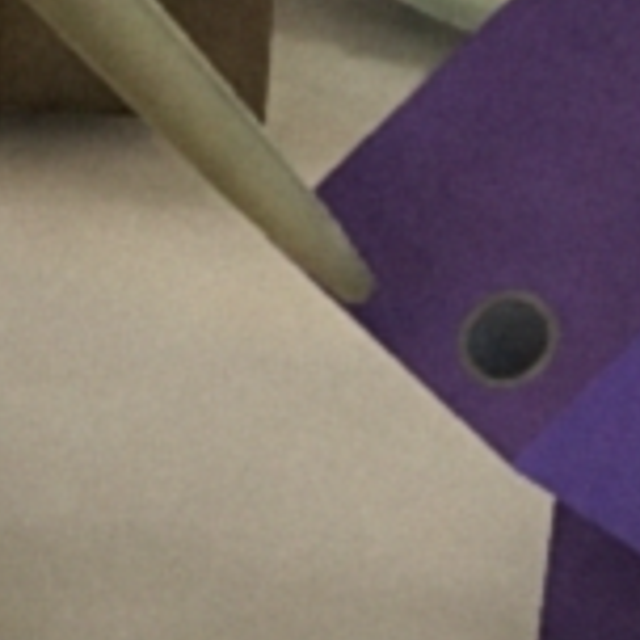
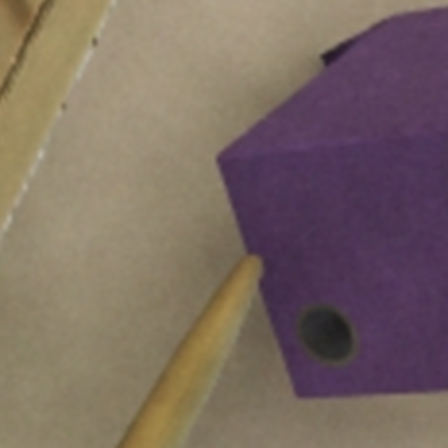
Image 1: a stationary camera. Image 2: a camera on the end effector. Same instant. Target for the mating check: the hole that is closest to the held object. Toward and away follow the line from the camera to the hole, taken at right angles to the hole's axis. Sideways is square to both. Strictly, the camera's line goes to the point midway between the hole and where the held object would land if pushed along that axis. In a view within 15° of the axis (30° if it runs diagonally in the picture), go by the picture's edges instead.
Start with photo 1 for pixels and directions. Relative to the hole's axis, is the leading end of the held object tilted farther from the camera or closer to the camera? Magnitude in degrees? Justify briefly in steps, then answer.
Leading end at (358, 289)
20 mm back along its center line: (210, 128)
If it were straight, that would be at (131, 128)
The difference has a component of 51.6 px closer to the camera
At about 15.78 px/mm, that's 51.6 / 15.78 = 3.3 mm
Its tail end leans asin(3.3 / 20) = 9° that way, so its leading end points farther from the camera
Final answer: 9° farther

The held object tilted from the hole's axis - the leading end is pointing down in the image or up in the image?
Down

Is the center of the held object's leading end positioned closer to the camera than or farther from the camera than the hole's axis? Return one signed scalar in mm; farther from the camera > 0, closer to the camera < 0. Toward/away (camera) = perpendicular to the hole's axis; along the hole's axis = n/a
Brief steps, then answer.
Photo 1: leading end at (358, 289), hole at (507, 339)
Photo 2: leading end at (253, 262), hole at (327, 335)
Let g be the gap along the axis, d the offset away from photo 1's camera, and s the offset downward in photo 1
s ≈ 3.0 mm
In photo 1 it looks 8.3 mm out along the axis: 0.61 g + 0.79 d - 0.01 s = 8.3
In photo 2 it looks -0.1 mm out along the axis: 0.65 g - 0.37 d + 0.67 s = -0.1
Solving: g = 1.9 mm, d = 9.1 mm
Final answer: 9.1

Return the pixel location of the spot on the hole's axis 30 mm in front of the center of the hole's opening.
(180, 91)

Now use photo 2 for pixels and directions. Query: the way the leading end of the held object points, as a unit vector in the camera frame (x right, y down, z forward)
[0.27, -0.53, 0.80]

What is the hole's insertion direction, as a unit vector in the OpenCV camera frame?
[0.44, -0.42, 0.79]

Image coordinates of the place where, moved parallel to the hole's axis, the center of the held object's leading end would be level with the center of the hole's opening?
(263, 253)

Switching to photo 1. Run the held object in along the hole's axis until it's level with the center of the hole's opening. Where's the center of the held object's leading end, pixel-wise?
(376, 302)

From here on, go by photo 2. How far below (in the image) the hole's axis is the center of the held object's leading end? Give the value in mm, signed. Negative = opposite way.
-9.4
